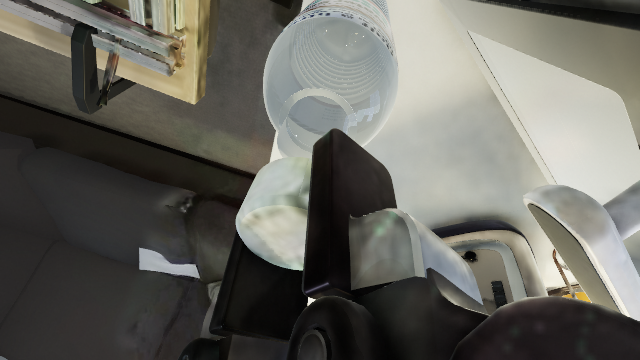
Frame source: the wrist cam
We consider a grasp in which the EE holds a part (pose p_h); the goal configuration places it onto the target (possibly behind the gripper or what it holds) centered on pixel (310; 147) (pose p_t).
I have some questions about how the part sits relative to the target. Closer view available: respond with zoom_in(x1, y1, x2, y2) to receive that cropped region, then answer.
zoom_in(200, 50, 410, 260)
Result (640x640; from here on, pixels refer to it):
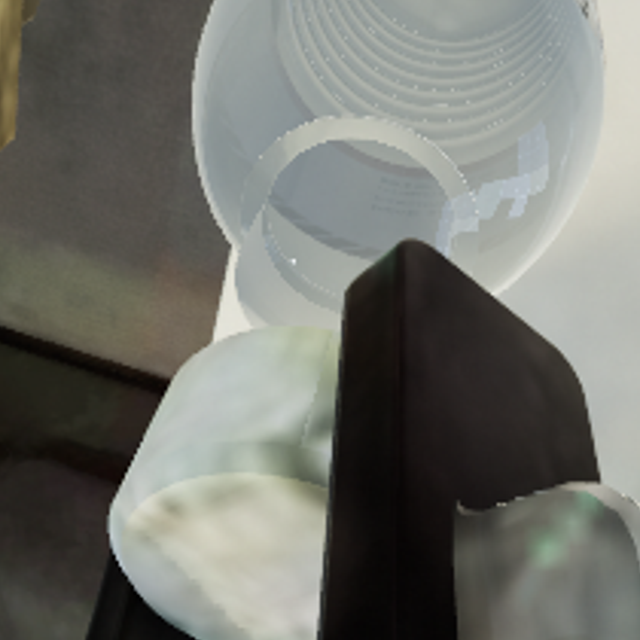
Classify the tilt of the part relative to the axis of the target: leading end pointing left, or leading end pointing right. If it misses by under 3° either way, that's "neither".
neither
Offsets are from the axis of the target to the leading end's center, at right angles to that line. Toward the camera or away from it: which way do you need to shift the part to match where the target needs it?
Away
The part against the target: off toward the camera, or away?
toward the camera
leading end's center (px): (314, 451)
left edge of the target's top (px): (234, 264)
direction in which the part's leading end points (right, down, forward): [0.14, -0.66, 0.74]
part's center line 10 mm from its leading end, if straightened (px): (288, 542)
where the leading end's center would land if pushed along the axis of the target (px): (363, 283)
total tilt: 1°
